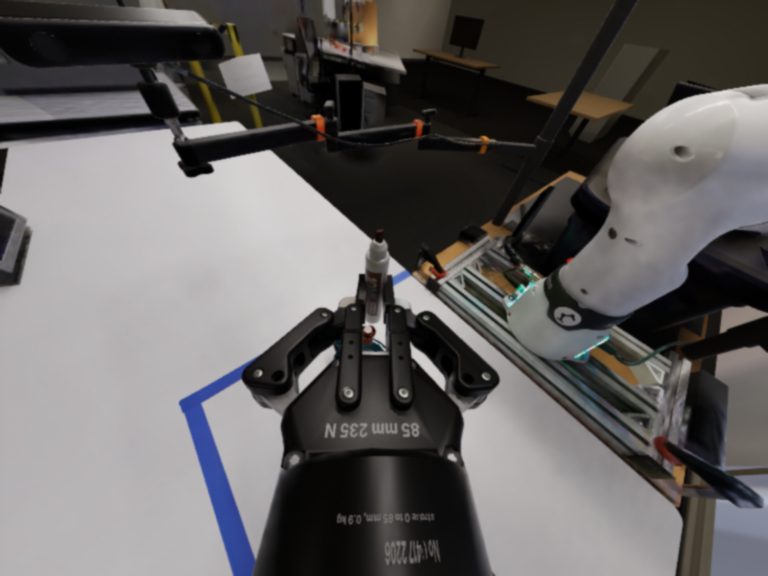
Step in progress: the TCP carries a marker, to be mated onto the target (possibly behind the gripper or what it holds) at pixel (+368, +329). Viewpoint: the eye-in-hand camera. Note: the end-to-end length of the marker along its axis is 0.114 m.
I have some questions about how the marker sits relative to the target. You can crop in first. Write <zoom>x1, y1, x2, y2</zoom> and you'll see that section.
<zoom>340, 250, 440, 350</zoom>
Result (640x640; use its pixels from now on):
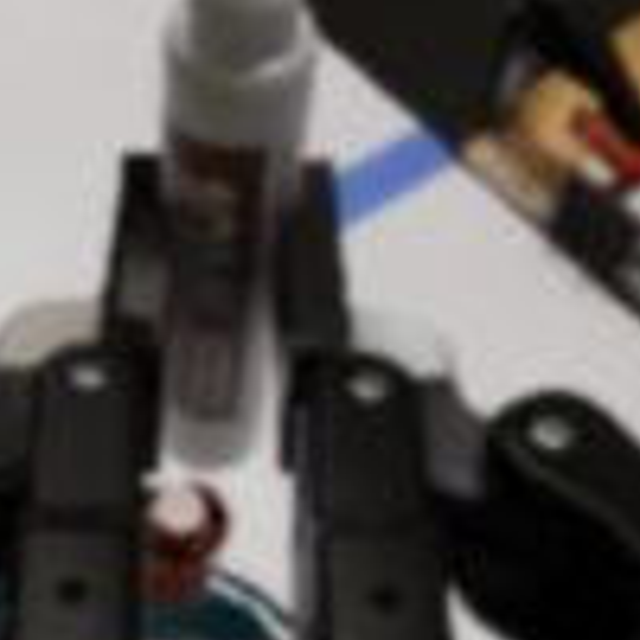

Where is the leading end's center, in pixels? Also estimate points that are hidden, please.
(209, 423)

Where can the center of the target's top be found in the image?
(179, 508)

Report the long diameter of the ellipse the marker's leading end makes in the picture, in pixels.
111 px

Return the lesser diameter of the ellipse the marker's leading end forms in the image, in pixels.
98 px

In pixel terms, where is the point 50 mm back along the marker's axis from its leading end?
(224, 246)

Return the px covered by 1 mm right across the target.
5.7

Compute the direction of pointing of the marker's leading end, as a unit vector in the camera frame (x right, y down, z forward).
[-0.08, 0.57, 0.82]

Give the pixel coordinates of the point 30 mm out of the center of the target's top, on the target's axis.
(188, 420)

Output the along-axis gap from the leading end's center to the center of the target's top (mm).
26 mm

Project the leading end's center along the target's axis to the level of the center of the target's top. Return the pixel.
(200, 499)

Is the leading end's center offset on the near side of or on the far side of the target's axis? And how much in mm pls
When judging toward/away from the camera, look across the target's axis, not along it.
far side, 2 mm

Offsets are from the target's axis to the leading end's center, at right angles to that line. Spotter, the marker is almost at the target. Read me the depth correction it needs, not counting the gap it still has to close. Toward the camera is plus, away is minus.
+2 mm

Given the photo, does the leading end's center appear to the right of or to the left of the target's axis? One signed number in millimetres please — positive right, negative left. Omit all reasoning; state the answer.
3

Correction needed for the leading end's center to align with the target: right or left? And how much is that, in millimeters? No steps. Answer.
left, 3 mm

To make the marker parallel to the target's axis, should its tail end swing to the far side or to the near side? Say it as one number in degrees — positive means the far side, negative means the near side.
3

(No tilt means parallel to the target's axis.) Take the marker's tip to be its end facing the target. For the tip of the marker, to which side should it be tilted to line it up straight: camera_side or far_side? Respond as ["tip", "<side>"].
["tip", "camera_side"]

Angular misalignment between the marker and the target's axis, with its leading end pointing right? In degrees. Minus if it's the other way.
1
